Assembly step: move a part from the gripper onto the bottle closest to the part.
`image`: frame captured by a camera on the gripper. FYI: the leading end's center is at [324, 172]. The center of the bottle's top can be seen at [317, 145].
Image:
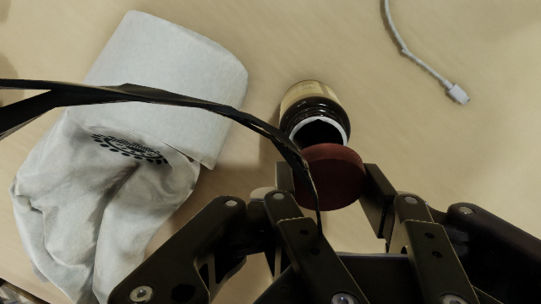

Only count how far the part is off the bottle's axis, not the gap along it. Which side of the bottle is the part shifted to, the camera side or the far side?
The far side, 7 mm.
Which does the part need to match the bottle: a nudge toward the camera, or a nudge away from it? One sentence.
It needs a nudge toward the camera.
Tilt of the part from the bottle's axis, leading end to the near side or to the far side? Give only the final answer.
Near side
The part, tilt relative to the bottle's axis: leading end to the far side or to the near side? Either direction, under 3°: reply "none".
Near side
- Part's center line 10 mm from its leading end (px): [326, 186]
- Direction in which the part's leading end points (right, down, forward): [0.02, -0.67, 0.74]
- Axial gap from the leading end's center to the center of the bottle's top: 23 mm
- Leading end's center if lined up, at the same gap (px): [321, 161]
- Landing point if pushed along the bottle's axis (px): [320, 155]
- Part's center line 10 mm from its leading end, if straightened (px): [326, 180]
